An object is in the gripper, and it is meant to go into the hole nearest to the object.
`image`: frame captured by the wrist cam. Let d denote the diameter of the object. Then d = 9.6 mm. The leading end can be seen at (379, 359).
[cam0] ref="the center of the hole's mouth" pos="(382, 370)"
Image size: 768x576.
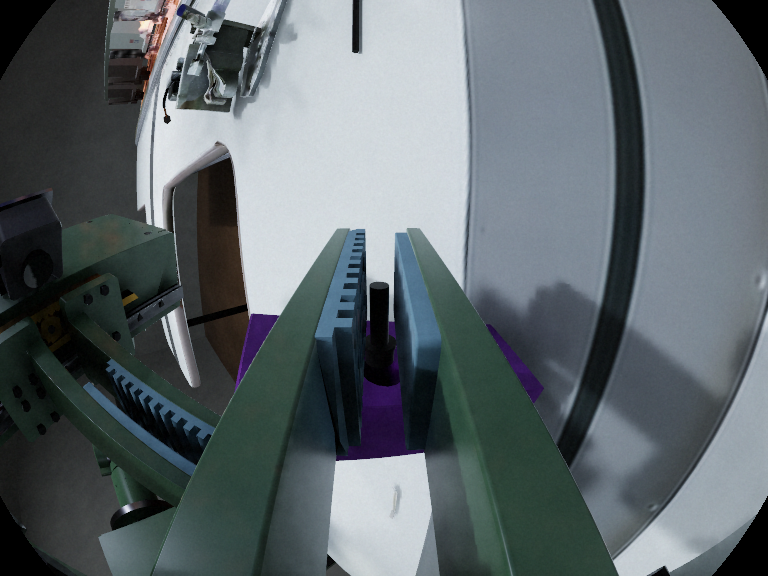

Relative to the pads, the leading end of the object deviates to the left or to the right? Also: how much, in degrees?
0°

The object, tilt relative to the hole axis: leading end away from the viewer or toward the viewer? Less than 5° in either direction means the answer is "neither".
neither

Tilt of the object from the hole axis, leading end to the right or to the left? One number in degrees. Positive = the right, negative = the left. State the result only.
12

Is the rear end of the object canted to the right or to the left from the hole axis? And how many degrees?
Left, 12°

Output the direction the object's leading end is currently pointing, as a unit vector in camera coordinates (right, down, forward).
[-0.01, 0.92, 0.40]

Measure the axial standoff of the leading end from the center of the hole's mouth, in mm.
4.3 mm
